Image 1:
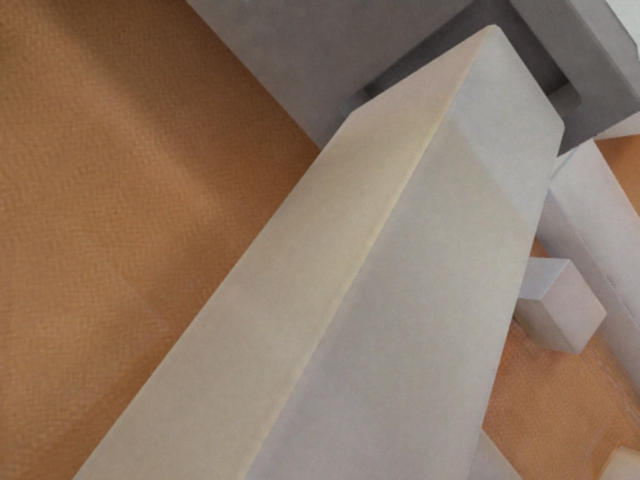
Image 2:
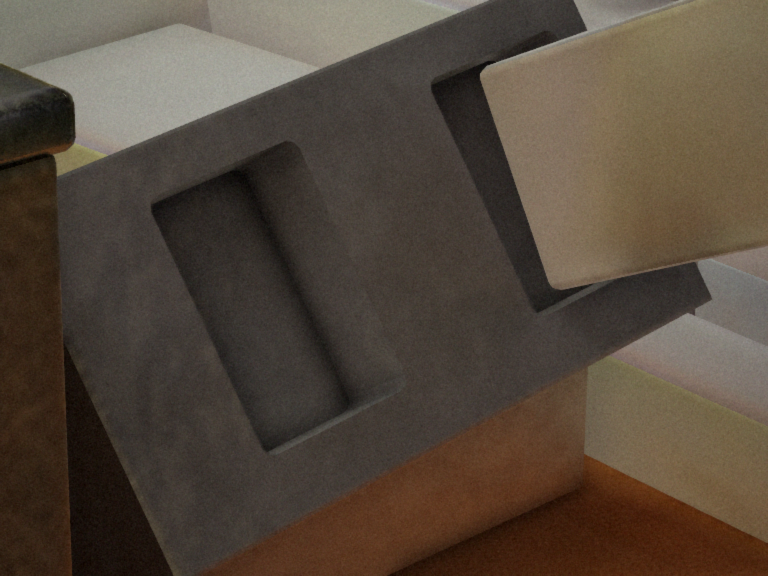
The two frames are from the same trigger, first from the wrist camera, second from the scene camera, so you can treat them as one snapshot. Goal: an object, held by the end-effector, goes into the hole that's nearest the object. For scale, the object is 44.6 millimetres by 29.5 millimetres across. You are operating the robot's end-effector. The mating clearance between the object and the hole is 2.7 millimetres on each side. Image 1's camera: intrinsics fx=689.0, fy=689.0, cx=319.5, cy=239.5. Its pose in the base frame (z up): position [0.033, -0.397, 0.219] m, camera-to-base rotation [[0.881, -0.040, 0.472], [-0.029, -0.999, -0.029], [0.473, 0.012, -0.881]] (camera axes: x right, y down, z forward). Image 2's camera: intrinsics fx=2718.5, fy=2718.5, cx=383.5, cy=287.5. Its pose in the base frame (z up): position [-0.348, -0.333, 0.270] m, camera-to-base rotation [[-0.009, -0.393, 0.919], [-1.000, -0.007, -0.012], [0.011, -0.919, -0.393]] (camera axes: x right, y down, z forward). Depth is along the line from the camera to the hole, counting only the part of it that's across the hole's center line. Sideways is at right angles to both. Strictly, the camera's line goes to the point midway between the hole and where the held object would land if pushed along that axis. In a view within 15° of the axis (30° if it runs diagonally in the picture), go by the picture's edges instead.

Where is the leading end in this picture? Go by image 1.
[452, 118]
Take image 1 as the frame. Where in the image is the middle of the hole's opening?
[453, 105]
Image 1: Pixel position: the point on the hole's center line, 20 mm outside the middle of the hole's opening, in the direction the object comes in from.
[440, 143]
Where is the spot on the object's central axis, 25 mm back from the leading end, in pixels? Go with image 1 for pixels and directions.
[423, 173]
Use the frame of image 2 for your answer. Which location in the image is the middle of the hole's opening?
[545, 170]
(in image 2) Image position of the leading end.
[566, 161]
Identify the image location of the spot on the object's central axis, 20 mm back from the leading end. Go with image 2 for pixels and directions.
[633, 142]
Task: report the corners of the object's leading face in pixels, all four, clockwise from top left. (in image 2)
[473, 71], [583, 33], [655, 247], [548, 293]
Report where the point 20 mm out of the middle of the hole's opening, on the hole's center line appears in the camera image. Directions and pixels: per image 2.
[608, 141]
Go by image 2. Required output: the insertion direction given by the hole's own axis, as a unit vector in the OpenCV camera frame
[-0.55, 0.24, 0.80]
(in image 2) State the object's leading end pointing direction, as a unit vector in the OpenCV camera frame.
[-0.57, 0.13, 0.81]
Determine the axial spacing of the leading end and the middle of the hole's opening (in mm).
5.7
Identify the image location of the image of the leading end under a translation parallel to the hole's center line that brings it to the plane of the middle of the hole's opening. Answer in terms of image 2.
[548, 169]
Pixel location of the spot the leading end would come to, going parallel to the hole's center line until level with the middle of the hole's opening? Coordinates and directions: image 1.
[455, 108]
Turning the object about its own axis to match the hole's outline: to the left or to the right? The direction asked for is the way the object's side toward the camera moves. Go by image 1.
left
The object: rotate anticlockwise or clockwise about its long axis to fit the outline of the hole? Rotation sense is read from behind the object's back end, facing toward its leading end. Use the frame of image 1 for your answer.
anticlockwise
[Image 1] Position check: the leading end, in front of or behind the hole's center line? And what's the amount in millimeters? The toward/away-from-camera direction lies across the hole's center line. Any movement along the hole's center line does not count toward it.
0.5 mm behind
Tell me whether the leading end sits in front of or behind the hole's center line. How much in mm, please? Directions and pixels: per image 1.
0.5 mm behind
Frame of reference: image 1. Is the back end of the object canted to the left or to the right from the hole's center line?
left
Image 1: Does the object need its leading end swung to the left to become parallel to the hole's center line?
yes
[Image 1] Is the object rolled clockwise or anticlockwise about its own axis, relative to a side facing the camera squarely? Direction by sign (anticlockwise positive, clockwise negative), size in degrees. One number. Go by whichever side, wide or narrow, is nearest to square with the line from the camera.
-30
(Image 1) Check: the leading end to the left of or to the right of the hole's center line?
right
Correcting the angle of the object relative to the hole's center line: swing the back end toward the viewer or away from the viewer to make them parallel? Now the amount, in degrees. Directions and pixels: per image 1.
4° toward
